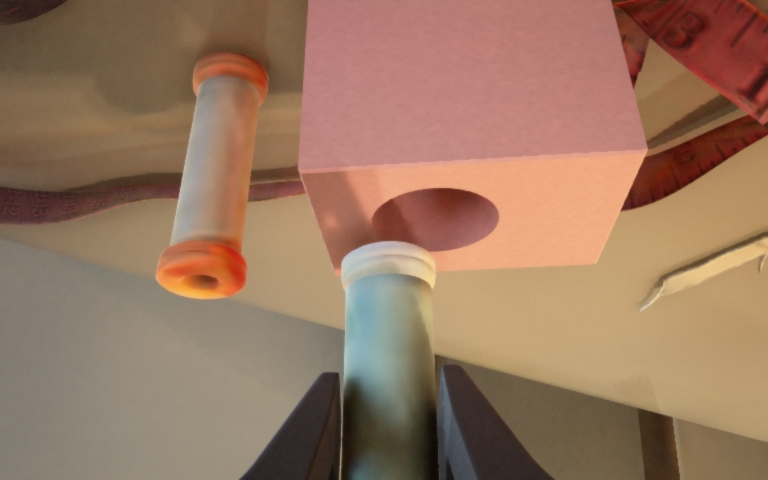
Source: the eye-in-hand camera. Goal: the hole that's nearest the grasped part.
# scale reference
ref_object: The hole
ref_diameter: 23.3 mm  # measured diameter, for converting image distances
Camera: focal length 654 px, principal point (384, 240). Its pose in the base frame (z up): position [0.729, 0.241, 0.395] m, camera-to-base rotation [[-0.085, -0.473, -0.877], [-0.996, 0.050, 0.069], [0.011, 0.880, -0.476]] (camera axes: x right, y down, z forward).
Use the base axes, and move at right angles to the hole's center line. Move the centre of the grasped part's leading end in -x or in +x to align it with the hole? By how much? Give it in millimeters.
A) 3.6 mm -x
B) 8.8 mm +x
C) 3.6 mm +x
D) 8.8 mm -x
B
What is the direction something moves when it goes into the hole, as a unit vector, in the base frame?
[0.00, 0.00, -1.00]
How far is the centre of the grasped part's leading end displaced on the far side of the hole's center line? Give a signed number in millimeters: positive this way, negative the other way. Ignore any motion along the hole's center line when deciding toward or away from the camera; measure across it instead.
+9.1
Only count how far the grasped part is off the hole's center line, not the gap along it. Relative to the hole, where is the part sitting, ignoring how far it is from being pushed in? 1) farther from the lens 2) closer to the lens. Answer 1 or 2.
1
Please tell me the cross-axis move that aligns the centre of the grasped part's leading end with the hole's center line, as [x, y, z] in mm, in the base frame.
[8.8, -9.3, 0.0]
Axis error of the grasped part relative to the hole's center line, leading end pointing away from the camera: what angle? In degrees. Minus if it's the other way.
0
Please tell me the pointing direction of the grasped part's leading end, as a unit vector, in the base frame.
[0.00, -0.01, -1.00]
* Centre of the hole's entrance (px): (434, 222)
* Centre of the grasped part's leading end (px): (388, 260)
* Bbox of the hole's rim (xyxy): [371, 187, 499, 251]
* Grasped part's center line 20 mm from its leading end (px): (388, 359)
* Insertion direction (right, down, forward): [-0.01, -0.88, 0.48]
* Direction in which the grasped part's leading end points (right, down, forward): [0.00, -0.88, 0.47]
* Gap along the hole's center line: 2.8 mm
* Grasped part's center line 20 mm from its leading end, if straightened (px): (389, 359)
